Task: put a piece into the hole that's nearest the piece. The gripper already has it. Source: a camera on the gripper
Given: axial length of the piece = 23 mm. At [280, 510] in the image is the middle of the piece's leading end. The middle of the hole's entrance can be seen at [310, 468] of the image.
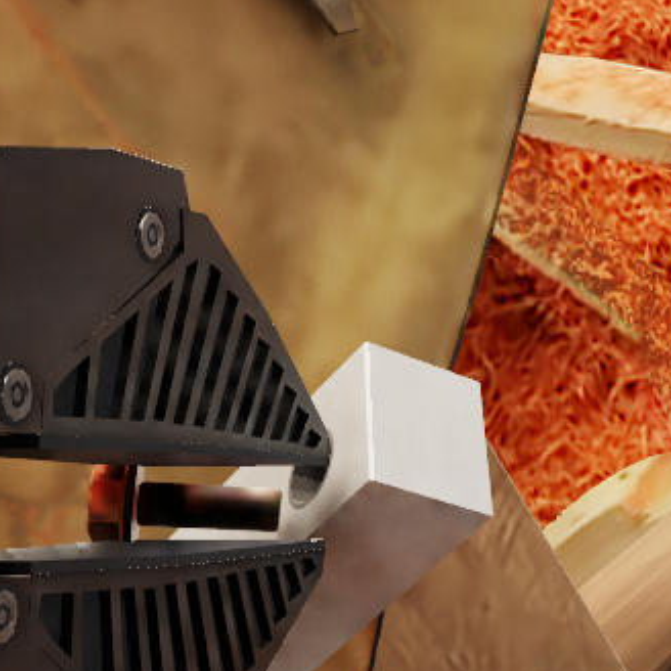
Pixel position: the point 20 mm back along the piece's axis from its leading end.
[115, 506]
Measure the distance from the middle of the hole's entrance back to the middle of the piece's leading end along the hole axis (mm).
2.6 mm
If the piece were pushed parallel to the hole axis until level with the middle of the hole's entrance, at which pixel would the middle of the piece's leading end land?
[298, 515]
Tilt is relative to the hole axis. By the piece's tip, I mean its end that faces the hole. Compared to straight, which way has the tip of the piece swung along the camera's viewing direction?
Toward the camera
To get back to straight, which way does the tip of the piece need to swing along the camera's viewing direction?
Away from the camera
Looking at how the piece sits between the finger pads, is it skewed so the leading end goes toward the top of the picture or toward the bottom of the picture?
down
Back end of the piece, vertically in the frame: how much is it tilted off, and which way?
15°, down
